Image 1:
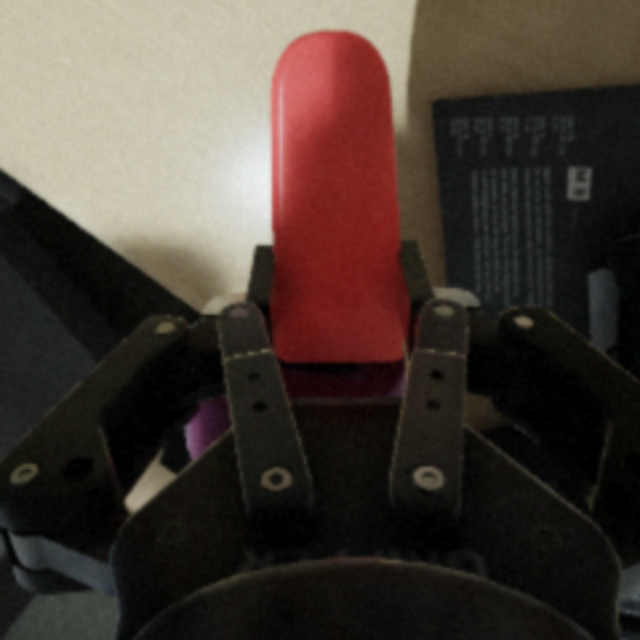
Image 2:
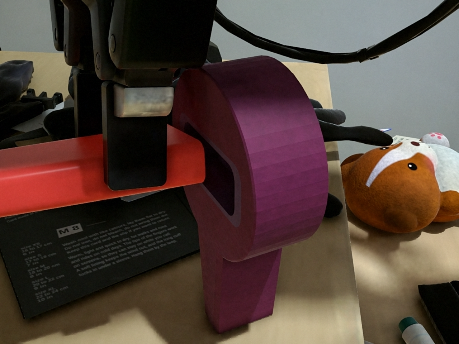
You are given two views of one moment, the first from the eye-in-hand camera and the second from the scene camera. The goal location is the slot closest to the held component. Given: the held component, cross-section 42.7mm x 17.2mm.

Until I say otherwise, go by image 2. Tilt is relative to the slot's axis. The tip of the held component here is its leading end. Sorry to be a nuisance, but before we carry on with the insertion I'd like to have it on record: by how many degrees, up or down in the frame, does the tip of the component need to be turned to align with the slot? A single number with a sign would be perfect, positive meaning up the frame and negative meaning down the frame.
+4°
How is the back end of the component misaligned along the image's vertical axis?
Tilted up
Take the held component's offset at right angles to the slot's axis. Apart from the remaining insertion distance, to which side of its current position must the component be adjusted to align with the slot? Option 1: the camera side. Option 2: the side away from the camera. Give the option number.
1
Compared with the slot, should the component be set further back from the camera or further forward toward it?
Further forward
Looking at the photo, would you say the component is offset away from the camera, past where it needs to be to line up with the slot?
Yes
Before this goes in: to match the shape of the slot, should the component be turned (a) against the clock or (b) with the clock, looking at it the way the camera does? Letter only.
b
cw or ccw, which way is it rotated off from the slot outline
ccw
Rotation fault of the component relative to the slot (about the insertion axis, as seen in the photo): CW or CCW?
CCW
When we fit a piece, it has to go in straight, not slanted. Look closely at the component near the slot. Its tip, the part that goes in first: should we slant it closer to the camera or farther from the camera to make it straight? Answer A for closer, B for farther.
A
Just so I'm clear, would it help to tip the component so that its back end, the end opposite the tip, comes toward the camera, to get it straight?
No
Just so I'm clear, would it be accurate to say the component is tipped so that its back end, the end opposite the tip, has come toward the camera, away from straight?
Yes
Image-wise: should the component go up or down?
Down
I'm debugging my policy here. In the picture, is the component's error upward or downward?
Upward
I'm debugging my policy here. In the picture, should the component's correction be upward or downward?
Downward
